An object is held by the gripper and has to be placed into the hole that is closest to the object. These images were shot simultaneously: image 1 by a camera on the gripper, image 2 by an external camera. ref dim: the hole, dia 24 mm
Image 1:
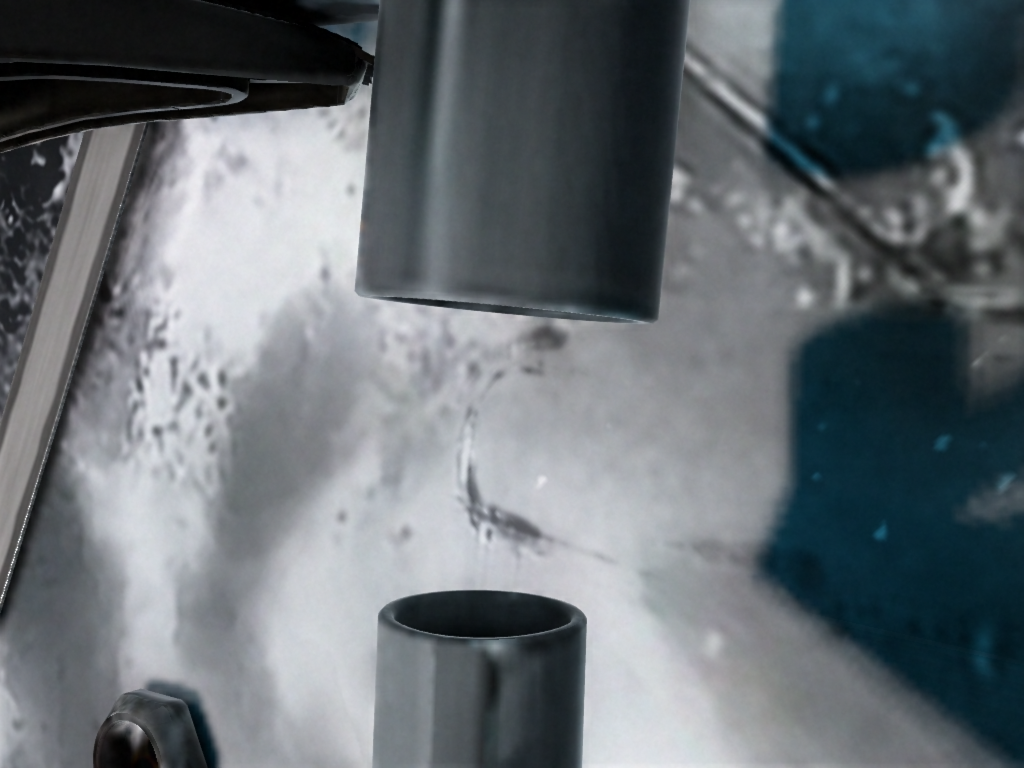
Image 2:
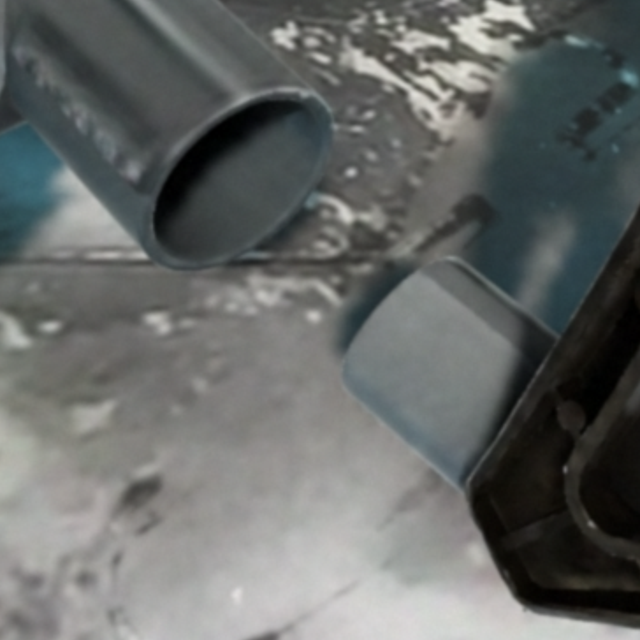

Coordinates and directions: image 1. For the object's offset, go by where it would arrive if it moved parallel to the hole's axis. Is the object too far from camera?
No

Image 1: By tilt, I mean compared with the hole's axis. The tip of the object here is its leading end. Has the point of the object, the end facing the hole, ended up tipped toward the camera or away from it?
Away from it

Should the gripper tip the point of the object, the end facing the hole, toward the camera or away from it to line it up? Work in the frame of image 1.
Toward the camera

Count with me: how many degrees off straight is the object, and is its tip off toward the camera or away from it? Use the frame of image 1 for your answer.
4 degrees, away from the camera.

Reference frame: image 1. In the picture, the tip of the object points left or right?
left

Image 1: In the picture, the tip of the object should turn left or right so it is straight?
right
